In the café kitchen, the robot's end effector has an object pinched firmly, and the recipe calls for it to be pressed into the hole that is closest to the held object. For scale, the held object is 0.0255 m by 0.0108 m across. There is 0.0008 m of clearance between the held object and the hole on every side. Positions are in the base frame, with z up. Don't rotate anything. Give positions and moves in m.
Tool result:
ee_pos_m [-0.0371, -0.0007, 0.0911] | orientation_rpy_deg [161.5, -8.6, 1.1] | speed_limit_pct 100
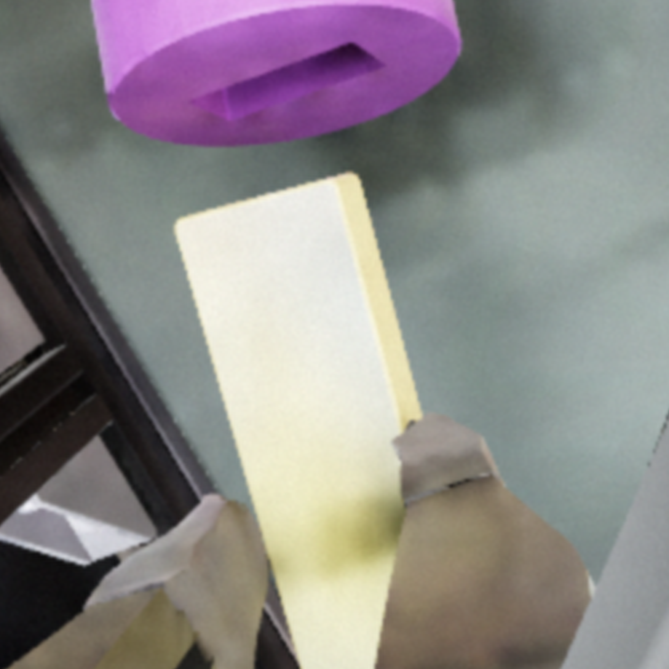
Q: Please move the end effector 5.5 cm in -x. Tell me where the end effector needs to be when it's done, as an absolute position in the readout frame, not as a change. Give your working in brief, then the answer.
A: Now at [-0.0371, -0.0007, 0.0911]
Move by [-0.0550, 0.0000, 0.0000]
x: -0.0371 - 0.0550 = -0.0921
y: -0.0007 + 0.0000 = -0.0007
z: 0.0911 + 0.0000 = 0.0911
Answer: [-0.0921, -0.0007, 0.0911]
